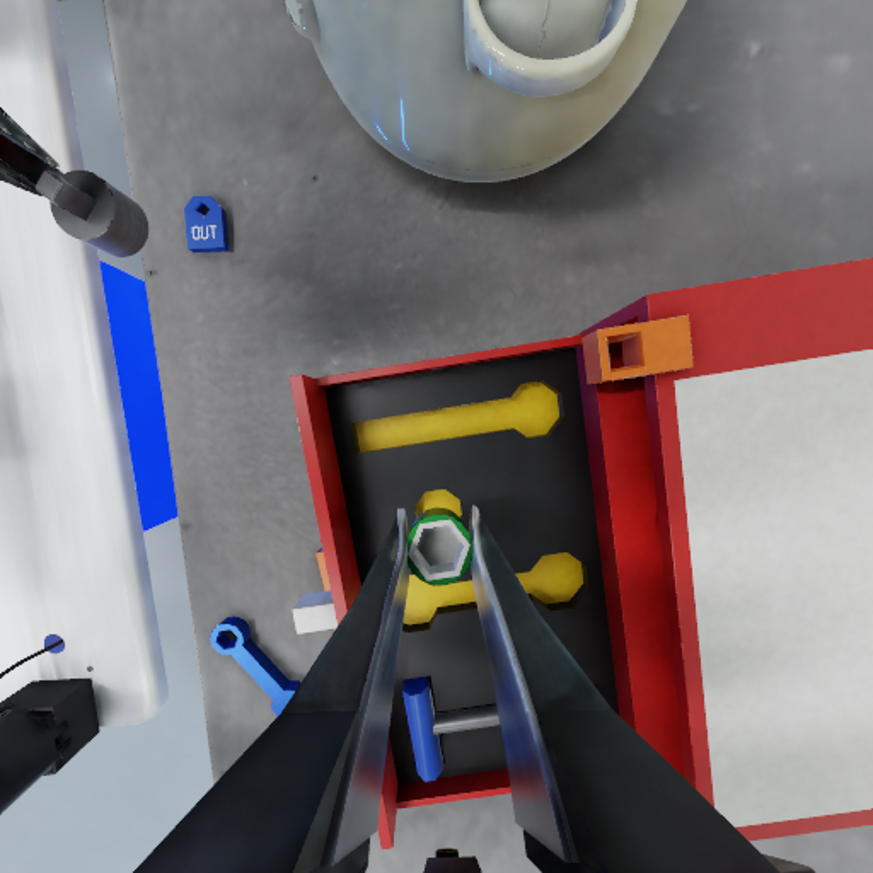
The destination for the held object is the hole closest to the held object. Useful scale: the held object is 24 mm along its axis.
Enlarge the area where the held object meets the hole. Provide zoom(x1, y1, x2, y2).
zoom(370, 420, 560, 610)
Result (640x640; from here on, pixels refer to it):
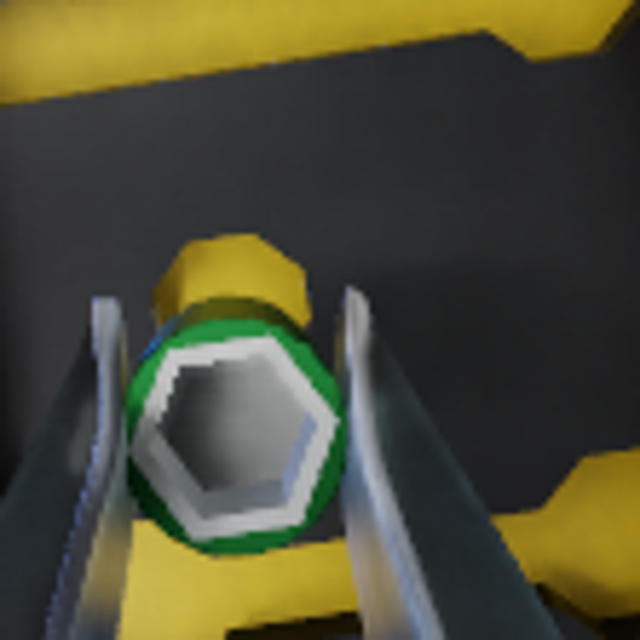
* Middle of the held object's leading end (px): (232, 388)
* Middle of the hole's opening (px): (231, 312)
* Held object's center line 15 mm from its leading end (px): (232, 415)
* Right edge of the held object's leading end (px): (324, 387)
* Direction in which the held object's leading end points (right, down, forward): [0.00, 0.14, 0.99]
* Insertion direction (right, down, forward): [0.00, -0.08, 1.00]

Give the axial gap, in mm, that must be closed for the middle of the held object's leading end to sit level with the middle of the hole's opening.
Can't tell exactly at this size: roughly 27 to 44 mm. A closer look would settle it.
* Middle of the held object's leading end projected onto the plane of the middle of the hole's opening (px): (231, 289)

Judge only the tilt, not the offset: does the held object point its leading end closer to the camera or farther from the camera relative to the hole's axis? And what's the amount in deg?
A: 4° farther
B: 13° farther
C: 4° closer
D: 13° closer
B

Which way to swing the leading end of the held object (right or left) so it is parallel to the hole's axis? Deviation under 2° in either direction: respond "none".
none

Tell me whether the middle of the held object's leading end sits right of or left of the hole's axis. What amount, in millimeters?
0 mm

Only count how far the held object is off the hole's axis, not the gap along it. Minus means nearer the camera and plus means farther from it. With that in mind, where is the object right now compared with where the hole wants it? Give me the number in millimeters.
-4 mm

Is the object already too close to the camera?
Yes
